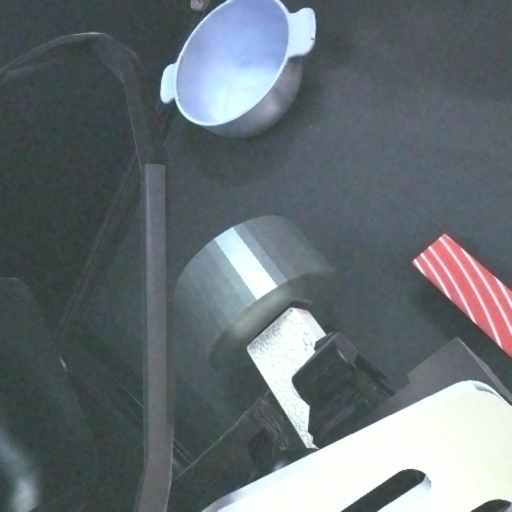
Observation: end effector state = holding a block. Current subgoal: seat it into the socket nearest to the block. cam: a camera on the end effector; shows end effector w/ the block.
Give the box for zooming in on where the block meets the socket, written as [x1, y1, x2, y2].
[180, 250, 330, 400]
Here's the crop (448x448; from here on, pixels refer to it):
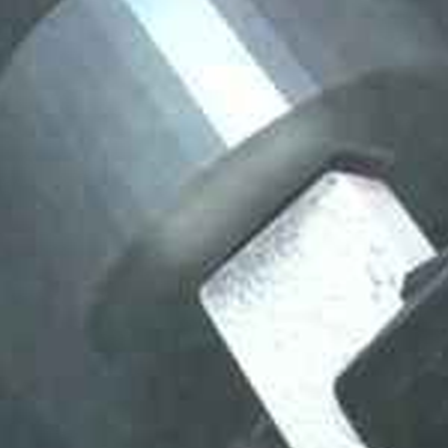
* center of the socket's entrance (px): (294, 221)
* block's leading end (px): (288, 232)
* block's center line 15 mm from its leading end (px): (332, 296)
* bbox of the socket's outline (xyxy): [194, 149, 389, 284]
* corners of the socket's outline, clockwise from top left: (194, 284), (337, 149), (389, 160), (256, 283)
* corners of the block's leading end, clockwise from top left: (193, 290), (331, 165), (379, 176), (250, 290)
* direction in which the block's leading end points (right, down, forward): [-0.52, -0.70, 0.49]
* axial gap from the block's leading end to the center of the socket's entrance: 3.1 mm
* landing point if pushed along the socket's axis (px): (279, 219)
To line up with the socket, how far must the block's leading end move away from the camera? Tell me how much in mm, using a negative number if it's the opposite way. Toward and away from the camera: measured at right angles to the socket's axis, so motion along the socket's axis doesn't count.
5.9
